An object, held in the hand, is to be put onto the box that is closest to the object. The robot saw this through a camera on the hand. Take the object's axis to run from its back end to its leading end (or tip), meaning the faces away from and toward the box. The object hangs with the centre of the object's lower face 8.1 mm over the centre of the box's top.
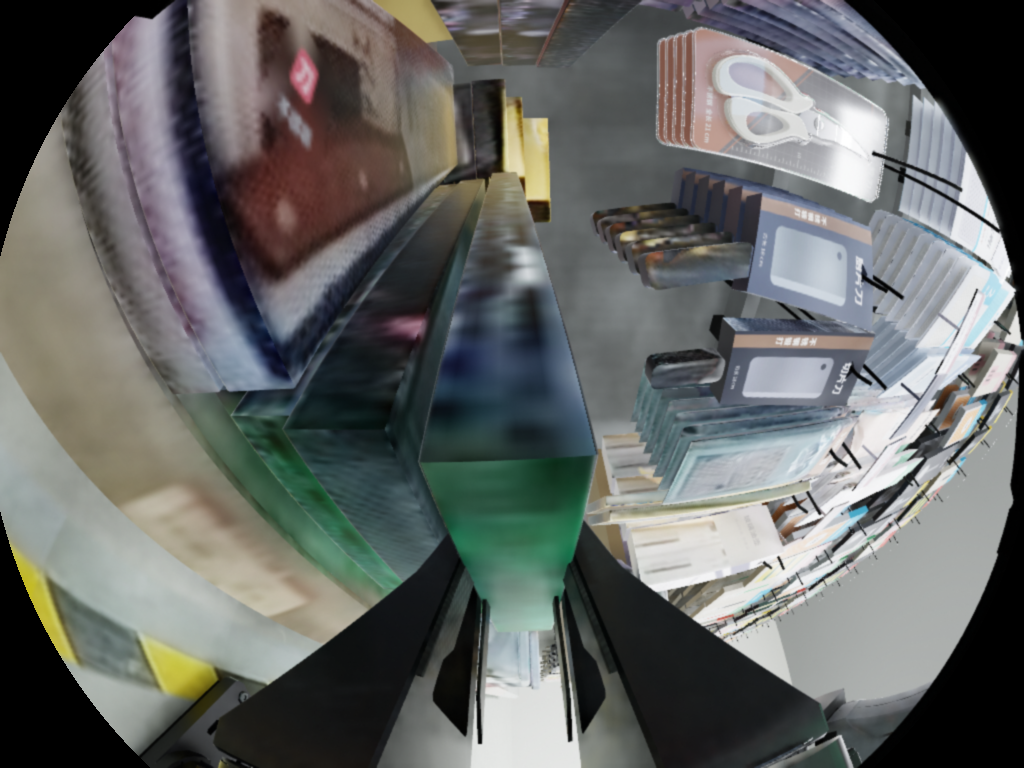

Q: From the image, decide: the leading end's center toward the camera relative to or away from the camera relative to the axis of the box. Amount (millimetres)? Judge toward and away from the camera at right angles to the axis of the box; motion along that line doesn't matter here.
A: Unclear from this view: somewhere between 17.0 mm toward and 9.0 mm away. I'd look again from closer, or from another side.
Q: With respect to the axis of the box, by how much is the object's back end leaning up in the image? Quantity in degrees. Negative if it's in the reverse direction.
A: 1
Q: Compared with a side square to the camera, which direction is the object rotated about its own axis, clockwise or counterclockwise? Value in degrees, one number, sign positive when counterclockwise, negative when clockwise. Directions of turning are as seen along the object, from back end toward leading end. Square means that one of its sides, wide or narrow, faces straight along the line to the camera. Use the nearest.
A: 26
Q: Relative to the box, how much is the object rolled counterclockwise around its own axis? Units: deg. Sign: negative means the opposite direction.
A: 0
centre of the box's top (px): (478, 305)
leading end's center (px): (490, 305)
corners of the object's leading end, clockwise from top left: (492, 172), (499, 287), (495, 642), (415, 459)
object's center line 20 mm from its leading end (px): (527, 303)
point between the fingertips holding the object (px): (516, 525)
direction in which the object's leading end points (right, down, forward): [-1.00, 0.05, 0.01]
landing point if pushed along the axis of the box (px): (475, 306)
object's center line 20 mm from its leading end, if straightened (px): (527, 303)
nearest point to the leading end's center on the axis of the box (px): (492, 305)
